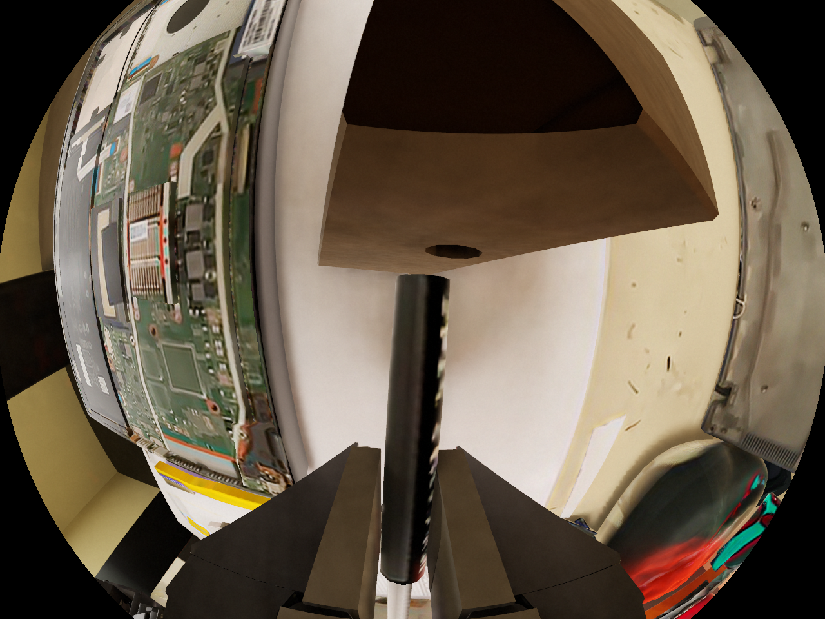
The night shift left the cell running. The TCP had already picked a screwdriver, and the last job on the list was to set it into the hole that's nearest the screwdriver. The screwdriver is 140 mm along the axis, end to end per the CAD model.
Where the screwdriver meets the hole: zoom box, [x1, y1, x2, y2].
[260, 170, 530, 440]
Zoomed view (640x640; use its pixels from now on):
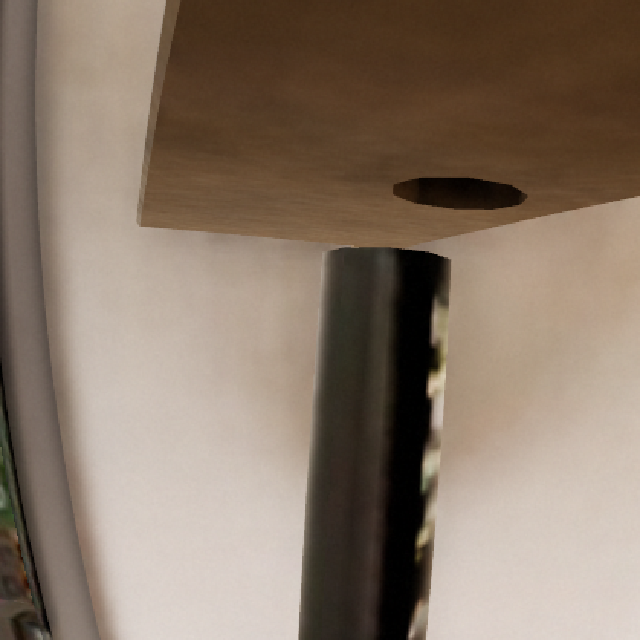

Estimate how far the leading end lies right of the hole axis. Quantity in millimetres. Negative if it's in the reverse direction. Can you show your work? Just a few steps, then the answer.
Leading end at (388, 255), hole at (460, 195)
Gap along the axis ≈ 4.9 mm
Pushed straight in, it lands at (392, 190)
Its miss has a component of 68.1 px left
Scale that way ≈ 13.5 px/mm
Offset = 68.1 / 13.5 = 5.0 mm
So: -5.0

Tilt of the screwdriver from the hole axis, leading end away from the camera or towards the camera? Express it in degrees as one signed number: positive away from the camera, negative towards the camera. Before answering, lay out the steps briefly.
If it were straight, the screwdriver would be seen about 84° from end-on
It's seen about 84° from end-on
Its back end leans 84 - 84 = 0°
So: 0

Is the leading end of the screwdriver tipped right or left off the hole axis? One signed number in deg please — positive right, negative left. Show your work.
Leading end at (388, 255)
20 mm back along its center line: (372, 523)
If it were straight, that would be at (371, 524)
The difference has a component of 0.7 px right
At about 13.31 px/mm, that's 0.7 / 13.31 = 0.1 mm
Its back end leans asin(0.1 / 20) = 0° that way
So: 0

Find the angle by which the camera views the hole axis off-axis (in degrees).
78°
